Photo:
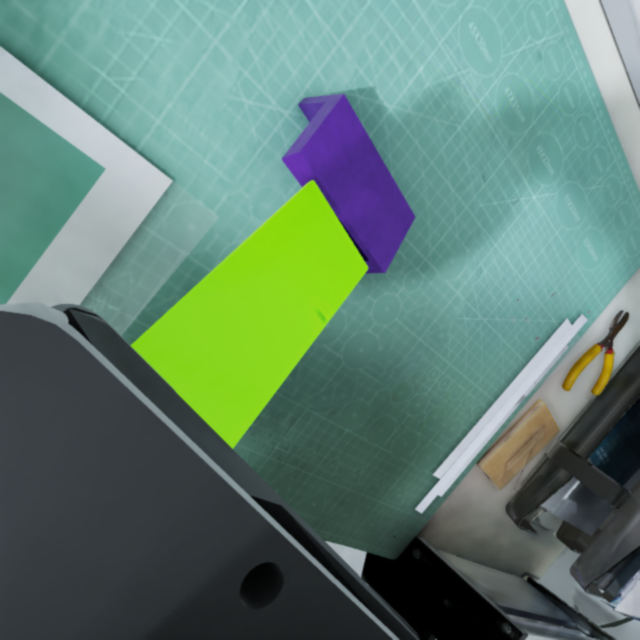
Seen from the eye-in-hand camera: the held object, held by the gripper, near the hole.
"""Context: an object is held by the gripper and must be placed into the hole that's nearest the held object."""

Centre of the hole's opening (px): [342, 227]
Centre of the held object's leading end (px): [340, 226]
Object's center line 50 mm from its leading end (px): [280, 293]
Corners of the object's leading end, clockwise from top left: [310, 181], [314, 179], [369, 267], [364, 268]
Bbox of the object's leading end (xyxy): [310, 179, 369, 268]
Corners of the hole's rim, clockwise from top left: [312, 189], [317, 188], [369, 260], [364, 261]
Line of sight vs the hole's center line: 55°
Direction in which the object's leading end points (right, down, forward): [0.51, -0.66, 0.55]
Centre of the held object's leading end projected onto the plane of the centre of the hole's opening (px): [351, 209]
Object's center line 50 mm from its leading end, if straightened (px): [287, 310]

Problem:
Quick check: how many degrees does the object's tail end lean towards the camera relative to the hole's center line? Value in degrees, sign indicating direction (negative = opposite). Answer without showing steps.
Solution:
10

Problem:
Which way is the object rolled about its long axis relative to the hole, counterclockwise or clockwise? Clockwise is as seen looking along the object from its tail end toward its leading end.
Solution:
Counterclockwise

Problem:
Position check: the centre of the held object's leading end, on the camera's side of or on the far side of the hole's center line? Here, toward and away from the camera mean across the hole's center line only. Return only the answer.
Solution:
Camera's side

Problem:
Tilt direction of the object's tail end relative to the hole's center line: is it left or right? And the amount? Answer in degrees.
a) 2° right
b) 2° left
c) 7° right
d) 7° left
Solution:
d

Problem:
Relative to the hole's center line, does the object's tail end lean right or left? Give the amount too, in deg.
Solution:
Left, 7°
